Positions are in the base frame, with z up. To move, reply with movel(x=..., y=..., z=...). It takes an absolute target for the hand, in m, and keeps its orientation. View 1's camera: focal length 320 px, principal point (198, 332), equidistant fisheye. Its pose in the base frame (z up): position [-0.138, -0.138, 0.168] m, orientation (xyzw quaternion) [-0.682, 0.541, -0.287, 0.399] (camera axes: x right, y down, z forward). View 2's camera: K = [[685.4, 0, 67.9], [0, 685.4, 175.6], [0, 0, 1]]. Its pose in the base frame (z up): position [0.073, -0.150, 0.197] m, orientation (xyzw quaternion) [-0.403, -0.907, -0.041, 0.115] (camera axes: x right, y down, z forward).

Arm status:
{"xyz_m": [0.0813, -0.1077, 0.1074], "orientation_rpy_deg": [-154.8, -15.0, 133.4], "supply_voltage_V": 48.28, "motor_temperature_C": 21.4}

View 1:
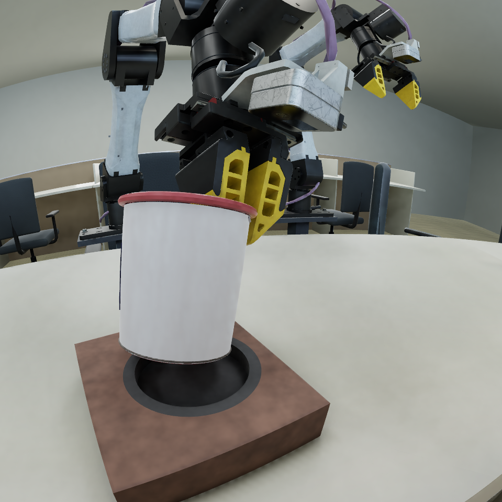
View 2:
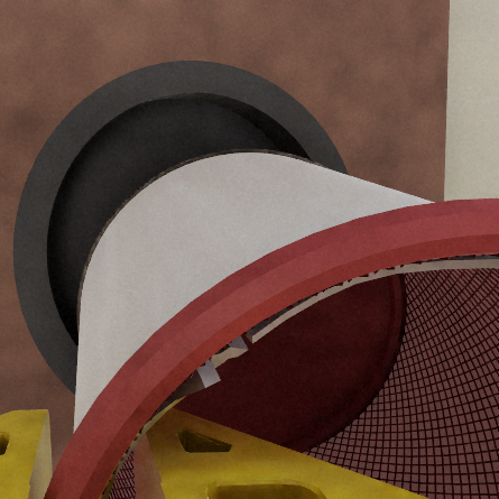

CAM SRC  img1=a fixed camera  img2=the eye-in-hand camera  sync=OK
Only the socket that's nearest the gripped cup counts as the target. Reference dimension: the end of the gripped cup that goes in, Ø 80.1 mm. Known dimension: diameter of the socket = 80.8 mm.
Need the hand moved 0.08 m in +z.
movel(x=0.0813, y=-0.1077, z=0.1874)
